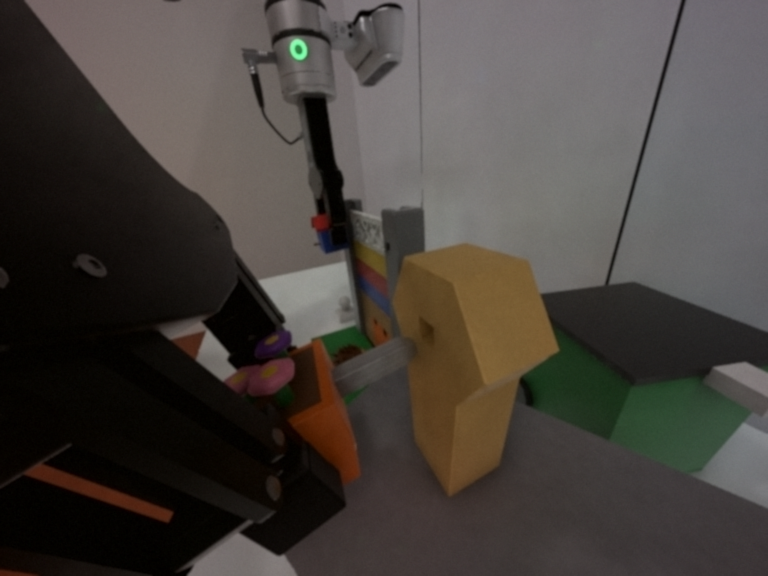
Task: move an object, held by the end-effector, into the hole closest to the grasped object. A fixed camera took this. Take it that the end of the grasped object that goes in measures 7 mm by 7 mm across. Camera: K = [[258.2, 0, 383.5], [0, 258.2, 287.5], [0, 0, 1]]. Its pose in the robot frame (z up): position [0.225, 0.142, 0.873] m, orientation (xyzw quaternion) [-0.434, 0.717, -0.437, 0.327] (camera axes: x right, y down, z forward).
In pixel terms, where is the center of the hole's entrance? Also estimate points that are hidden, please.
(426, 332)
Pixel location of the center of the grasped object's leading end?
(413, 344)
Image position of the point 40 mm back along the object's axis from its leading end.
(298, 402)
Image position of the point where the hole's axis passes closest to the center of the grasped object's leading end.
(421, 334)
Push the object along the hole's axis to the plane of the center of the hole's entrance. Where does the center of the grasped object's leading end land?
(418, 342)
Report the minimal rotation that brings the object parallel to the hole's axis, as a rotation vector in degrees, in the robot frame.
[11, 0, 3]
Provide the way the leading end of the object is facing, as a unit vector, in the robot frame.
[-0.06, -0.98, 0.19]
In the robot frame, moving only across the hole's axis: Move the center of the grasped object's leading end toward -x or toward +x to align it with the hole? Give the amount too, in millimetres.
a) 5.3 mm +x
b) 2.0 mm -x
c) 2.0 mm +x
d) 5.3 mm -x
d
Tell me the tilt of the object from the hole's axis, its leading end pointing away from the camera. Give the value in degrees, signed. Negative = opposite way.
-10
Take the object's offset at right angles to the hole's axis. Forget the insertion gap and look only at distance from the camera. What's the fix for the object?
Move it toward the camera.
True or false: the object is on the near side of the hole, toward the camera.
False
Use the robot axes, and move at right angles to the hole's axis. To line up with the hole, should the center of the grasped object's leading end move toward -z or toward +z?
+z
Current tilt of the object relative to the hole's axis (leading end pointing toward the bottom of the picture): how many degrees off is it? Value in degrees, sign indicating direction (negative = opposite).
-6
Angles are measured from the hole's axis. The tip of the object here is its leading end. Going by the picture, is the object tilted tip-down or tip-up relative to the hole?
tip-up
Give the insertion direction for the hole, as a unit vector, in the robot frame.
[0.00, -1.00, 0.00]
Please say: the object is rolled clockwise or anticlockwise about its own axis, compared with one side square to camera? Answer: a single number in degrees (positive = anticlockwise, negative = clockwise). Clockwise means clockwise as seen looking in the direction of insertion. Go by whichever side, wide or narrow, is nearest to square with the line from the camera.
-36
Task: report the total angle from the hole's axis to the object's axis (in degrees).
12°
